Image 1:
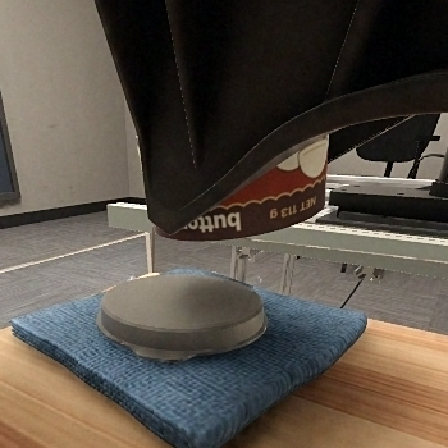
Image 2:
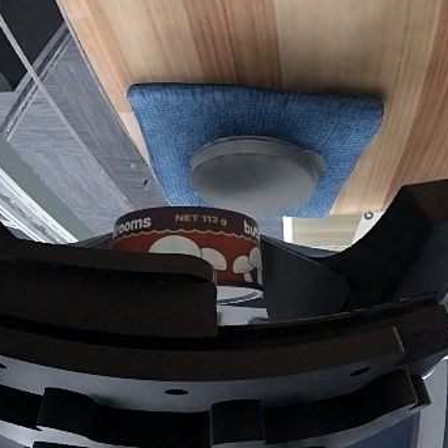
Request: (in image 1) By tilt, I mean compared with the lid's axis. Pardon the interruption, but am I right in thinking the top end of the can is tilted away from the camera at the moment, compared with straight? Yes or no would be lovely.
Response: No
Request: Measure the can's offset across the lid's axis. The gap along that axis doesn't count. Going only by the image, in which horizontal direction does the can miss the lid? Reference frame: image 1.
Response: Rightward
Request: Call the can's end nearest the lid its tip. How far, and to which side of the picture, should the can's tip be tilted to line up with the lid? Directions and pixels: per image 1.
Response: 9° to the left
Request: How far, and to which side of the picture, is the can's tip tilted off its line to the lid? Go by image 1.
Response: 9° to the right
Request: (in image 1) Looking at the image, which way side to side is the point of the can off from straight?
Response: Right
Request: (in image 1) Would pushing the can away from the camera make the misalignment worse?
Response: Yes
